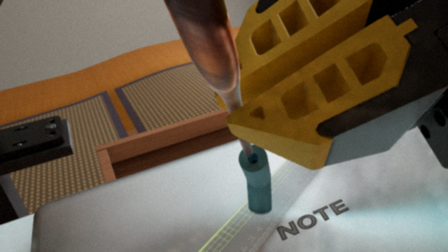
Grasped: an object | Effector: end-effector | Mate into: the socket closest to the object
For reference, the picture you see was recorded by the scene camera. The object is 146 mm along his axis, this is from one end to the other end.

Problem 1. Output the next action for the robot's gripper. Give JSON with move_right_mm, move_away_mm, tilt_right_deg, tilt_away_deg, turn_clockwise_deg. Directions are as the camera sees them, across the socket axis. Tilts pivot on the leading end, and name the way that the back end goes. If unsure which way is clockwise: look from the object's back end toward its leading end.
{"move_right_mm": 1.3, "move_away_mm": -2.7, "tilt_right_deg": 0, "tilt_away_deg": 1, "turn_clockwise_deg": 0}
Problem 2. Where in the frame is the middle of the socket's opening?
(252, 158)
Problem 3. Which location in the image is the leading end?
(249, 154)
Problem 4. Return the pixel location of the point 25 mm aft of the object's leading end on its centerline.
(244, 138)
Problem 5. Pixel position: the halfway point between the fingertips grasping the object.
(221, 112)
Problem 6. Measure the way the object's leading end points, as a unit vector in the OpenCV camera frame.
[0.17, 0.39, 0.90]
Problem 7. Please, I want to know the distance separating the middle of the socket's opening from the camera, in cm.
18.6 cm
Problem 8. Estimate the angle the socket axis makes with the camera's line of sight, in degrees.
19 degrees
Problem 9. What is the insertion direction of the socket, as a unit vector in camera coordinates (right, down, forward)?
[0.18, 0.40, 0.90]
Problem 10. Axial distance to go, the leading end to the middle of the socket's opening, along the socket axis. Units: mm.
0.8 mm
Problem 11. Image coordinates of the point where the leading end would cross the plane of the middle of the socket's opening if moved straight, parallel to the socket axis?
(249, 154)
